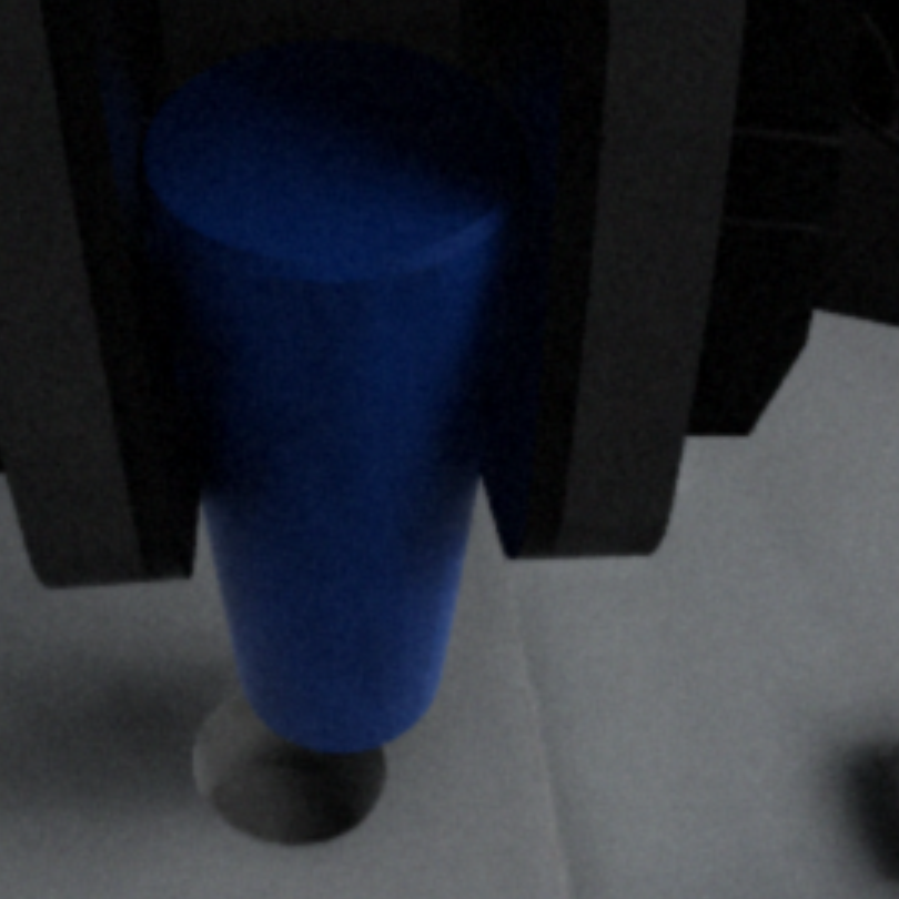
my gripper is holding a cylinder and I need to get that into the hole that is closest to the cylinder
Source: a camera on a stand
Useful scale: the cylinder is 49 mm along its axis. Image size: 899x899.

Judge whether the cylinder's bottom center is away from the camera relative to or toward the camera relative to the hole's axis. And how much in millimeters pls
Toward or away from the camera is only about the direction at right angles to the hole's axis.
Away, 0.6 mm

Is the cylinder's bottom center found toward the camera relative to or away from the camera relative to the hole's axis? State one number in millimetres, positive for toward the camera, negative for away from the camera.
-0.6

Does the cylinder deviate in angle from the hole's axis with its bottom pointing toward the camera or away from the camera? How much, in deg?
Away, 16.1°

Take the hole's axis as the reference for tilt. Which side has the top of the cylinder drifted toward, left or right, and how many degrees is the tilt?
Left, 5.2°

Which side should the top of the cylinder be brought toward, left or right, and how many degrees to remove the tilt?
Right, 5.2°

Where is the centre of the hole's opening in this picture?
(290,760)

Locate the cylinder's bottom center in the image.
(340,658)

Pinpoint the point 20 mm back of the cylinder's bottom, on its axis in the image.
(338,521)

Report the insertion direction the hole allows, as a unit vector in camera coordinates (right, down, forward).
[-0.08, 0.64, 0.76]

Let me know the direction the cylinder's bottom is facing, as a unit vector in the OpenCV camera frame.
[0.05, 0.43, 0.90]

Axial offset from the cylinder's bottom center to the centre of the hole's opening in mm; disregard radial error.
14.0 mm

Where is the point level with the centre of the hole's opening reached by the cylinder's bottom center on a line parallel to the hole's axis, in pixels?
(320,760)

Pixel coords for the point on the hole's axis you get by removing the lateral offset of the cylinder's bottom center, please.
(305,658)
